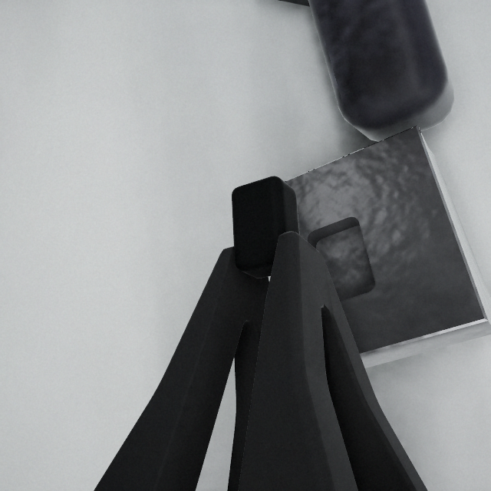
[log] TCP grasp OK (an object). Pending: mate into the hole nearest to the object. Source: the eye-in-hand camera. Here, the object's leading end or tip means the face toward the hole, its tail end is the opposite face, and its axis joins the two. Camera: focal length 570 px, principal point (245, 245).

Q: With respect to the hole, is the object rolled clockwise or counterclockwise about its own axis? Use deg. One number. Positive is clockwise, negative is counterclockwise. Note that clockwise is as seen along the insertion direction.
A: 8
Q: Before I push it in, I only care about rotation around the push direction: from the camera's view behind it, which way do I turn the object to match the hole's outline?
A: Counterclockwise
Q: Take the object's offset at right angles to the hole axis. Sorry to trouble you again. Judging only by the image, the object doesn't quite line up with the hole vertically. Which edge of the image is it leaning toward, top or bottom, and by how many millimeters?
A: Bottom, 4.0 mm
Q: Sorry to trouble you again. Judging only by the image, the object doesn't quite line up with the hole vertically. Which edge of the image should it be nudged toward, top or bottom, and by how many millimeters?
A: Top, 4.0 mm
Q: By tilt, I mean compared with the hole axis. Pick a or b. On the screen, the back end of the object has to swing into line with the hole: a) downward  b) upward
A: b
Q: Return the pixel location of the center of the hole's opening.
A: (339, 260)
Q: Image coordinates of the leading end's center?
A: (277, 234)
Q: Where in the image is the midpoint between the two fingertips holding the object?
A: (272, 250)
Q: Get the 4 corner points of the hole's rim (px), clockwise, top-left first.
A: (305, 233), (356, 214), (377, 289), (321, 307)
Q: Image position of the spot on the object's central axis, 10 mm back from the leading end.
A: (254, 220)
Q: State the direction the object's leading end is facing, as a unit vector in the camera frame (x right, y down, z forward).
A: [0.51, 0.28, 0.82]
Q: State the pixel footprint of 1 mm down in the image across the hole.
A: 3.6
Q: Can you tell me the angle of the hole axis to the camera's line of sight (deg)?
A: 28
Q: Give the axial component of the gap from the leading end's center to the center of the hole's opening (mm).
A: 29.7
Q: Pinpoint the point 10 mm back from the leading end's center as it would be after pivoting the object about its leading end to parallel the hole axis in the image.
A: (255, 216)
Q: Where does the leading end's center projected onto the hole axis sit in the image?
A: (292, 214)
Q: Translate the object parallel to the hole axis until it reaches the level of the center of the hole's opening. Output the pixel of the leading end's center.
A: (327, 276)
